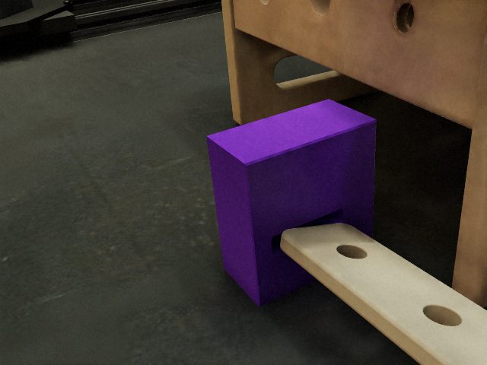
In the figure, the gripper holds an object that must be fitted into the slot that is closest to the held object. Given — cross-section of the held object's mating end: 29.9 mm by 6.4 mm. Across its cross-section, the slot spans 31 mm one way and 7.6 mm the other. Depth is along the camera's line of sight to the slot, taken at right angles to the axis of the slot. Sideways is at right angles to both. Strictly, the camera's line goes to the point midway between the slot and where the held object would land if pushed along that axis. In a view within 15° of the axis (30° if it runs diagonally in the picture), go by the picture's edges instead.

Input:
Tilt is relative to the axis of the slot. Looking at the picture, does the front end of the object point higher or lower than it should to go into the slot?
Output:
lower
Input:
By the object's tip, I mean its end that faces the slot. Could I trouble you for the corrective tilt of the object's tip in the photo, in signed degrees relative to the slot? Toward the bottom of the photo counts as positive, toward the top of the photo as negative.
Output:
-2°
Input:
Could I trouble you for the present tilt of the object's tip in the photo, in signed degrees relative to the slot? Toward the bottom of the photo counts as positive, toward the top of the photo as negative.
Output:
+2°
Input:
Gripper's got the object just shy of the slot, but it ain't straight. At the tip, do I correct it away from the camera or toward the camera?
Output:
Toward
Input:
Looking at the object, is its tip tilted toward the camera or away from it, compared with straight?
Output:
away
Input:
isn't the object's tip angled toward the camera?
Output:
no
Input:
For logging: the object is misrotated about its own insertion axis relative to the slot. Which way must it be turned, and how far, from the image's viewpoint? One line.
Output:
counterclockwise 15 degrees
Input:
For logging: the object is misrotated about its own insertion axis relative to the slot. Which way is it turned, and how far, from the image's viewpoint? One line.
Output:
clockwise 15 degrees
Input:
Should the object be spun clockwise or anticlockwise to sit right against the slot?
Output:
anticlockwise
